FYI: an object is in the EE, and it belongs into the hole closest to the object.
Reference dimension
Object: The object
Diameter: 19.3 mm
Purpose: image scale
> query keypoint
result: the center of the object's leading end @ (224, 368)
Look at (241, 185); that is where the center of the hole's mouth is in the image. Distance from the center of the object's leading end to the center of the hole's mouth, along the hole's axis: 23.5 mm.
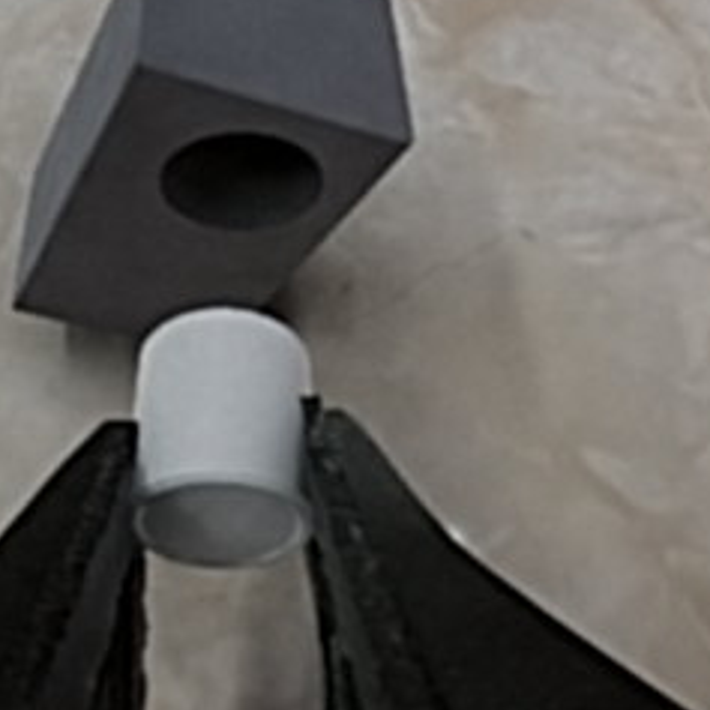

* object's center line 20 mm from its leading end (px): (219, 512)
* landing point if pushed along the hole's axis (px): (226, 203)
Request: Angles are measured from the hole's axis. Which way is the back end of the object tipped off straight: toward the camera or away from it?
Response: The back end is tipped toward the camera.
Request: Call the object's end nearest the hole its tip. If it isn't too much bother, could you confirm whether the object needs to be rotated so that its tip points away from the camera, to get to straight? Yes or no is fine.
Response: No
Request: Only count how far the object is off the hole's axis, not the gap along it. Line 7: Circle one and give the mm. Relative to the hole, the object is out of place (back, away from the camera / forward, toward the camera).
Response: Back, away from the camera, 4.1 mm
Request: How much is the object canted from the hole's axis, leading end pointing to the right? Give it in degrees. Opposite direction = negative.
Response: 1
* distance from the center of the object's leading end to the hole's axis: 4.5 mm
